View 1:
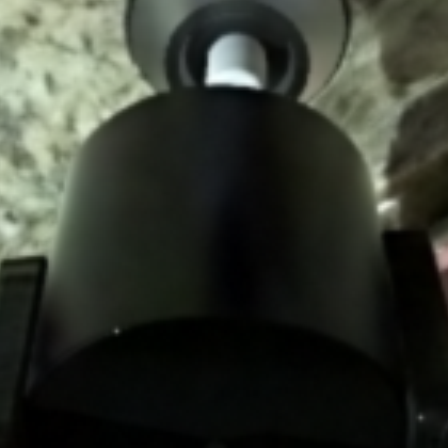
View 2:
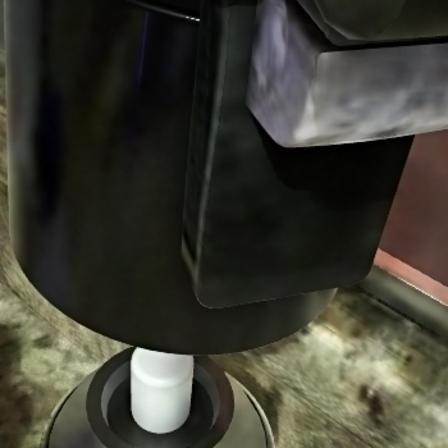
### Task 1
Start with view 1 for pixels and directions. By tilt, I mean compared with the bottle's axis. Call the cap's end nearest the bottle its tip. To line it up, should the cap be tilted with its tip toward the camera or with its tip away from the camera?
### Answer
Tilt it 5.2° with its tip away from the camera.

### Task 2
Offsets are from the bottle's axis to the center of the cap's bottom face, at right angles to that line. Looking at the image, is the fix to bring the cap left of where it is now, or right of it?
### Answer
The fix is to bring it right.

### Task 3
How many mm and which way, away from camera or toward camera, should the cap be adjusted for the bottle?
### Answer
1.8 mm toward the camera.

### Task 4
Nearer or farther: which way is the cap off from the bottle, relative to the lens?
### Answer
Farther
